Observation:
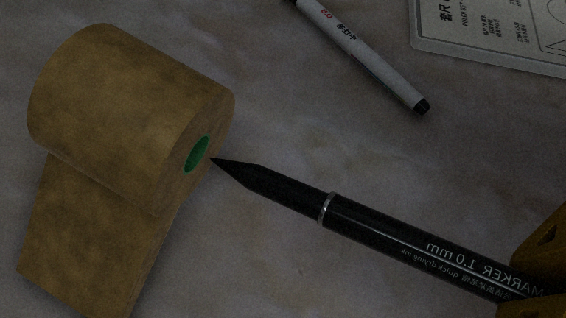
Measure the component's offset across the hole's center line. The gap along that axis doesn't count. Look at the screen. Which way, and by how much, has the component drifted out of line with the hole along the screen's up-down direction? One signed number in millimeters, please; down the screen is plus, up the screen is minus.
-1 mm
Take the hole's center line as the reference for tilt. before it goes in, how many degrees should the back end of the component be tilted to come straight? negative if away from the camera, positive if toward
-11°
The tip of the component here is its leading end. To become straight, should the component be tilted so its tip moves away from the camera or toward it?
It should be tilted so its tip moves toward the camera.
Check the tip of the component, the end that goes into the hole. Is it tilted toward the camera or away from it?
Away from it
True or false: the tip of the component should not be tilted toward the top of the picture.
False
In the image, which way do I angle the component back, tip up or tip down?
Tip up
